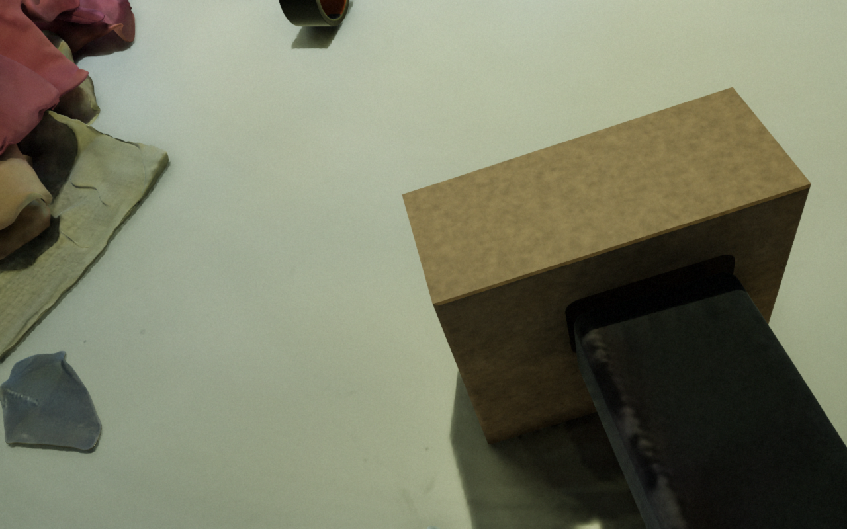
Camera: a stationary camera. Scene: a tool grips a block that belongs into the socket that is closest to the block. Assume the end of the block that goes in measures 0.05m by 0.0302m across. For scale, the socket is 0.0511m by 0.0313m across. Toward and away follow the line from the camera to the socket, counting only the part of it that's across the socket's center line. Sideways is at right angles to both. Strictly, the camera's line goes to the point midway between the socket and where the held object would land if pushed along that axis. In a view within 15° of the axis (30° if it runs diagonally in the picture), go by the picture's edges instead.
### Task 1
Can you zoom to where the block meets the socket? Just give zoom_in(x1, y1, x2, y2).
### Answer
zoom_in(457, 139, 847, 529)
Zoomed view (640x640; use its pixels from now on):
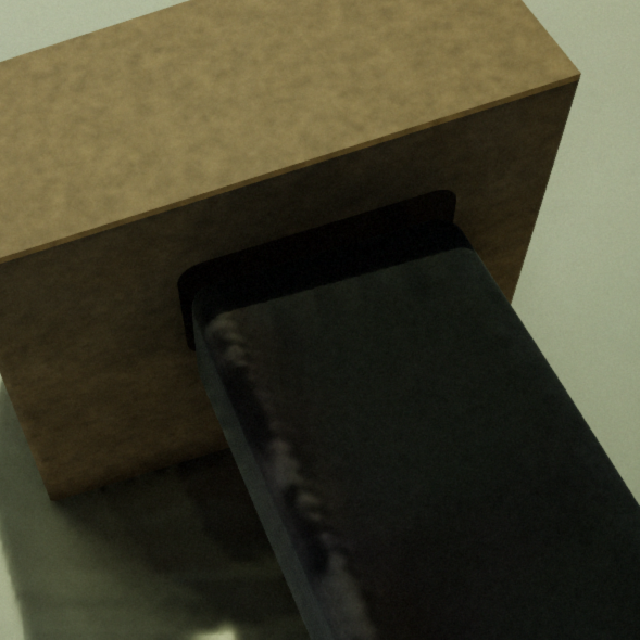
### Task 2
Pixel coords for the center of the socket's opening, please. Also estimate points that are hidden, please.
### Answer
(316, 274)
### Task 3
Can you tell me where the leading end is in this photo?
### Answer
(313, 286)
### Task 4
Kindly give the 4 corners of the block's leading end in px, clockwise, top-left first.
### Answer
(190, 283), (445, 204), (425, 287), (194, 359)
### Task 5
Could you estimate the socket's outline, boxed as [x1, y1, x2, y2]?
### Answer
[175, 179, 463, 358]
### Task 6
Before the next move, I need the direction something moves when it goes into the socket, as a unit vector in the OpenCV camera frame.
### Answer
[-0.21, -0.75, 0.62]
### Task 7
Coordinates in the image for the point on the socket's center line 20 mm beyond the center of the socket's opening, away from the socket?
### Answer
(364, 366)
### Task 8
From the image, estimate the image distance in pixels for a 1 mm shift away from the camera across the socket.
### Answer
2.7
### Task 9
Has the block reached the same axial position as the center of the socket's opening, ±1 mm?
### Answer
yes
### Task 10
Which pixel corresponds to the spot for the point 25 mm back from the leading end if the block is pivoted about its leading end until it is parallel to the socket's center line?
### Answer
(373, 402)
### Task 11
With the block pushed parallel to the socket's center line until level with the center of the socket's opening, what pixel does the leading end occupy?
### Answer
(313, 285)
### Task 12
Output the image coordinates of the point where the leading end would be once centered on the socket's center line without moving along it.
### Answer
(316, 274)
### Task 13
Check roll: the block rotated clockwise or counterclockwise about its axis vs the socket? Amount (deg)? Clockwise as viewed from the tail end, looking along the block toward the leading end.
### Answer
clockwise, 1.4 degrees
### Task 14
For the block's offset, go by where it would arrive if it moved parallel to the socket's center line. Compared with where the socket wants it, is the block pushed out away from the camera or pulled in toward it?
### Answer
Pushed out
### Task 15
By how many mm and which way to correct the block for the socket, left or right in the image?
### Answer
1.4 mm right
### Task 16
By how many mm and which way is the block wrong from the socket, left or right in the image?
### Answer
1.4 mm left
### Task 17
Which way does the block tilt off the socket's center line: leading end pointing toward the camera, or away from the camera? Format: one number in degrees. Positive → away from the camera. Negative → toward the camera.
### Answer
-0.7
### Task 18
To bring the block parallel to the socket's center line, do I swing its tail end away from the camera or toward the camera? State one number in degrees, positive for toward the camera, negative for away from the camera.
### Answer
0.7
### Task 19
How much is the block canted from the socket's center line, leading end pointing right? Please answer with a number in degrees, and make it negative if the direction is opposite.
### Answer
-0.4
